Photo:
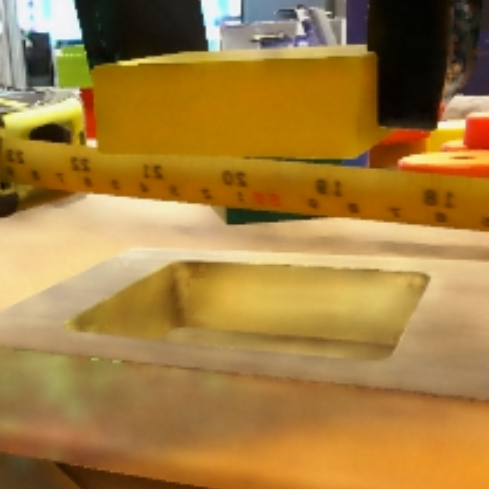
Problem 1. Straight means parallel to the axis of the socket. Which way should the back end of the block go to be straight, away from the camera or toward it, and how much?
Away from the camera, 3 degrees.

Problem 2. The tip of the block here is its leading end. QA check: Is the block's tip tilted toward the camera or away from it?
The tip is tilted 3° away from the camera.

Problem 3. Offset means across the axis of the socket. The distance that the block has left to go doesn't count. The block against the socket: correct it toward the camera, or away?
toward the camera

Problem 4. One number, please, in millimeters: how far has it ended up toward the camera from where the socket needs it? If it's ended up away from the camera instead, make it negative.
-2.4 mm

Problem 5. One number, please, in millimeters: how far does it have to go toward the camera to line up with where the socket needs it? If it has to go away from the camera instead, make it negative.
+2.4 mm
